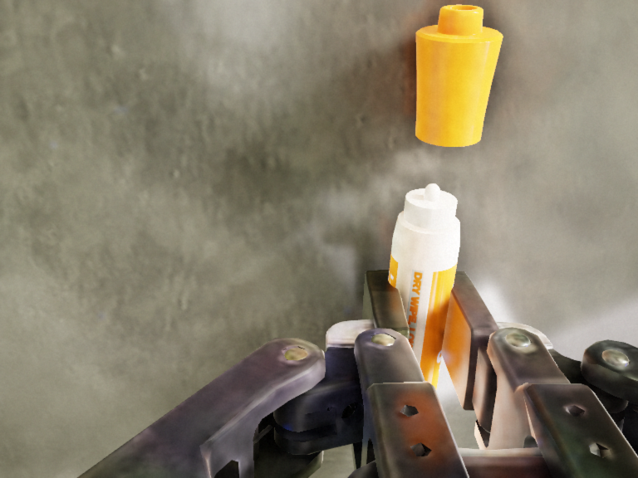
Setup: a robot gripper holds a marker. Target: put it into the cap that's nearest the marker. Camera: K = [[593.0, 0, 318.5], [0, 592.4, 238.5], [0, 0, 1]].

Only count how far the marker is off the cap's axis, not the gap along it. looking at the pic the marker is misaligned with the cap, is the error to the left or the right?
to the left

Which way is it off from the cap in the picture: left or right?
Left

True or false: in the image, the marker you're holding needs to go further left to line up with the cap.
False

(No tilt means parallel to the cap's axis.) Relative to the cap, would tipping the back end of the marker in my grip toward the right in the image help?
Yes

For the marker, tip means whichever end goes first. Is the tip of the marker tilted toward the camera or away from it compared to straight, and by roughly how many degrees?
Away from the camera, 2.0°

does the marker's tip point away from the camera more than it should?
yes

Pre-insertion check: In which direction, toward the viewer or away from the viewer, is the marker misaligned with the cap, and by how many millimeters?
Toward the viewer, 3.3 mm

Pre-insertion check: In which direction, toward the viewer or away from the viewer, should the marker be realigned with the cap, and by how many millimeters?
Away from the viewer, 3.3 mm
